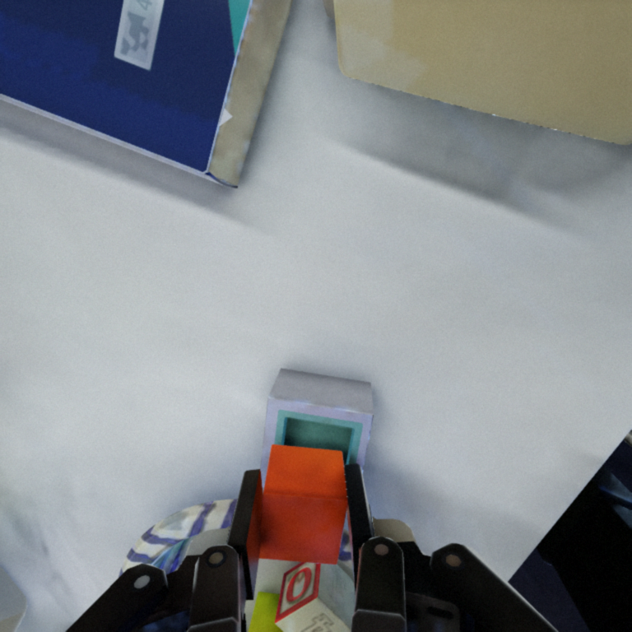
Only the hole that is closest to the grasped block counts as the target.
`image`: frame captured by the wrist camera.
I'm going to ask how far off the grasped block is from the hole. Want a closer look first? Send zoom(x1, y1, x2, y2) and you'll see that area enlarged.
zoom(200, 370, 390, 560)
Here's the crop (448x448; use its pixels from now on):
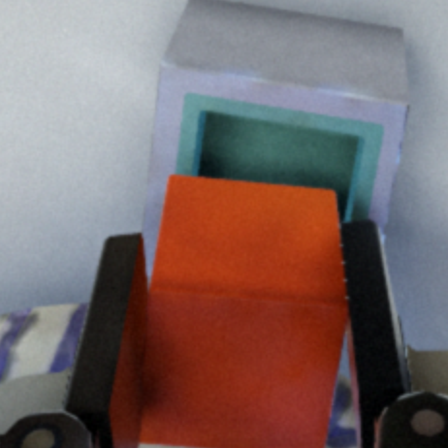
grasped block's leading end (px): (243, 249)
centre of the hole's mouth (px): (271, 194)
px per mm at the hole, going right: 5.3
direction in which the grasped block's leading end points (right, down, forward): [-0.01, -0.28, 0.96]
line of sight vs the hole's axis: 34 deg
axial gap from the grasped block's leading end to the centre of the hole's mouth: 7.7 mm
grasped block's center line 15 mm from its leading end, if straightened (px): (232, 306)
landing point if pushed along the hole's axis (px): (248, 223)
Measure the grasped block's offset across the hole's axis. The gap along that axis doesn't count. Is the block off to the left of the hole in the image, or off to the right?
It's off to the left.
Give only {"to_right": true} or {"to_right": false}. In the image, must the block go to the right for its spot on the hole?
{"to_right": true}
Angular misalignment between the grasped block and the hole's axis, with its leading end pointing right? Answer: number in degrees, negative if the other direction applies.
-6
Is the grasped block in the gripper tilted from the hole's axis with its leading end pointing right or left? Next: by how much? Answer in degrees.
left, 6 deg
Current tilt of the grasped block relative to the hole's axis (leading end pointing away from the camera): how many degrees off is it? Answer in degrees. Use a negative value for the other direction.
-1
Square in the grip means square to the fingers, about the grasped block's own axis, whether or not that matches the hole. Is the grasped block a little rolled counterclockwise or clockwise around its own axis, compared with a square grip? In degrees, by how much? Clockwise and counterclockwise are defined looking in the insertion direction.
clockwise, 10 deg
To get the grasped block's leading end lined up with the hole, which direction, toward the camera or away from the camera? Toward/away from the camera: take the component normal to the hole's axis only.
toward
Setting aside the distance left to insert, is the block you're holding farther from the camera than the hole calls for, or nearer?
Farther
